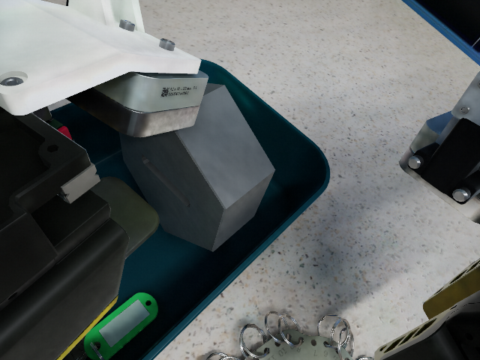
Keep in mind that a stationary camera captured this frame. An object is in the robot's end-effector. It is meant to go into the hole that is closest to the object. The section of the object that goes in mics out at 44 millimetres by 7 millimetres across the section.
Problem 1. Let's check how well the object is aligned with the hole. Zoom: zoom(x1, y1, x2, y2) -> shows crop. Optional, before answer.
zoom(100, 100, 220, 220)
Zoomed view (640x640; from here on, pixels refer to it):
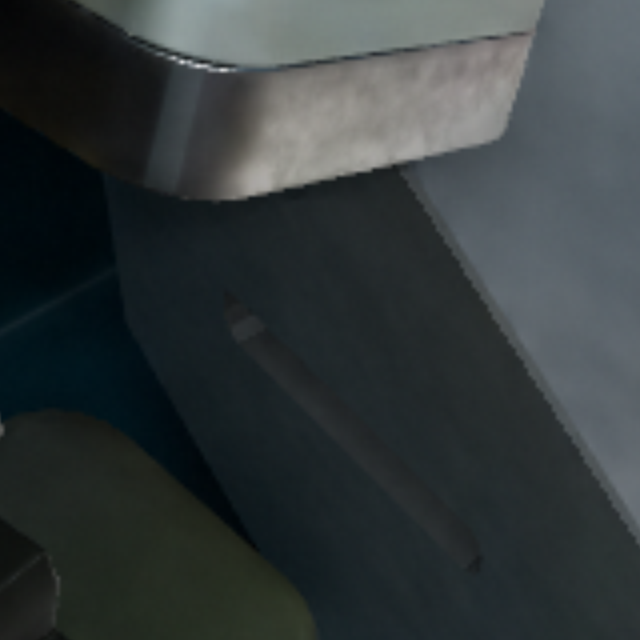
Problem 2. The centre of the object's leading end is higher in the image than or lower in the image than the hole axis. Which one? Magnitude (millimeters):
0.3 mm higher
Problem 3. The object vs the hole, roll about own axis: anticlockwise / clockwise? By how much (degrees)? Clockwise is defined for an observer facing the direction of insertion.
8 degrees clockwise
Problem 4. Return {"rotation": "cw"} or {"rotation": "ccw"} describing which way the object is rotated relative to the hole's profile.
{"rotation": "cw"}
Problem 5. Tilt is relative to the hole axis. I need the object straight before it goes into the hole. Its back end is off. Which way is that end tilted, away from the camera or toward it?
Toward the camera.
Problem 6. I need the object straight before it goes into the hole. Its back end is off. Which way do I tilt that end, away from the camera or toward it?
Away from the camera.
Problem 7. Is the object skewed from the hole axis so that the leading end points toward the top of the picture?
Yes
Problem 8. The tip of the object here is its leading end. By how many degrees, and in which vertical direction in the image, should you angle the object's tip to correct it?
5° down
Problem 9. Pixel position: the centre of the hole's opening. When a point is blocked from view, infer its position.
[347, 430]
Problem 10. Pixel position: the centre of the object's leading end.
[209, 515]
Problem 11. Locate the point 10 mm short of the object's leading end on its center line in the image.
[138, 570]
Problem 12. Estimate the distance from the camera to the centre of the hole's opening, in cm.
20.5 cm
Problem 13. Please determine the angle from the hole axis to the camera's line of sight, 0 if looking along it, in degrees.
69
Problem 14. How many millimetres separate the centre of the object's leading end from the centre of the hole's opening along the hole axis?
18.7 mm
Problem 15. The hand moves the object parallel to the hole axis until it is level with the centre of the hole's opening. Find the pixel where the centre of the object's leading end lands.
[346, 427]
